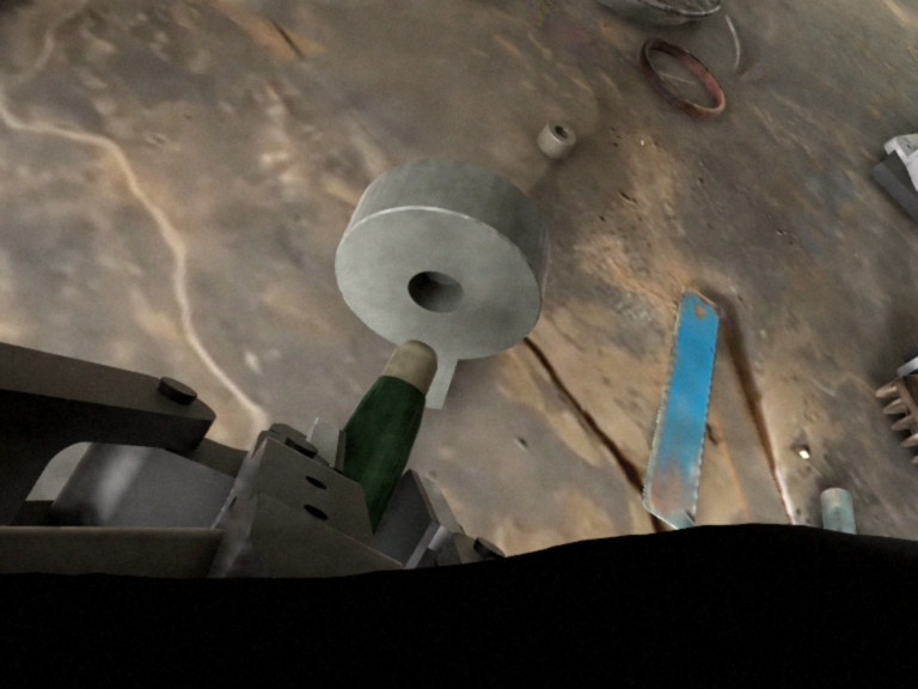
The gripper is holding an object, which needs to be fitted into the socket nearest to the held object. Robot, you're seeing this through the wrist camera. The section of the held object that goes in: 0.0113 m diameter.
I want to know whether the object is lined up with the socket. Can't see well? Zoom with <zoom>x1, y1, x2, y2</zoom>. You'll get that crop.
<zoom>230, 170, 590, 530</zoom>
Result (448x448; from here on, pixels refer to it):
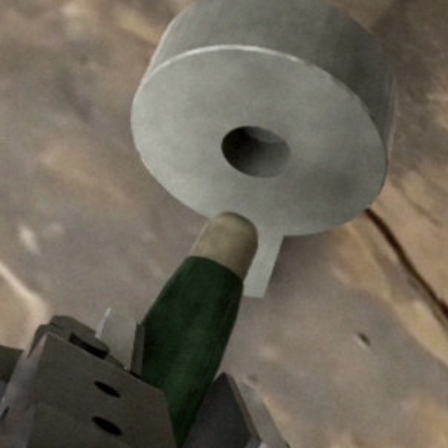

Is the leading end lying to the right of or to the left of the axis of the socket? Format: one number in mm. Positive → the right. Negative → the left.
0.7

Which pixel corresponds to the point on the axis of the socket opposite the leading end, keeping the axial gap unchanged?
(227, 246)

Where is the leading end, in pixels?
(239, 220)

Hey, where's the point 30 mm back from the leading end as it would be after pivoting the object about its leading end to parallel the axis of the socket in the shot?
(198, 355)

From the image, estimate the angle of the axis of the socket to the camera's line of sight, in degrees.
47°

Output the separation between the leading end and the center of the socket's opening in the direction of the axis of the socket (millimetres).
26.4 mm

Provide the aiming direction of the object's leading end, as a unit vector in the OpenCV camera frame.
[0.37, -0.80, 0.48]

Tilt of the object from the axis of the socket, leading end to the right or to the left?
right

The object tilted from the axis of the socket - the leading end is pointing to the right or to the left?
right

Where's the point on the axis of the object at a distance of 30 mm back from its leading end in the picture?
(172, 359)

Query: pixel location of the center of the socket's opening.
(256, 152)

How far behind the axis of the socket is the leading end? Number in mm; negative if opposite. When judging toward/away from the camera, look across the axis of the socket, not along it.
-9.1

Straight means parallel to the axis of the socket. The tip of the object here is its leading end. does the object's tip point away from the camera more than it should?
no

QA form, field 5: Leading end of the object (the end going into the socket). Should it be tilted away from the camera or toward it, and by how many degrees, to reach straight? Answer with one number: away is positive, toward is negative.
10°

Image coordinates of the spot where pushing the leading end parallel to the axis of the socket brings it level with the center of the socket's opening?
(268, 125)
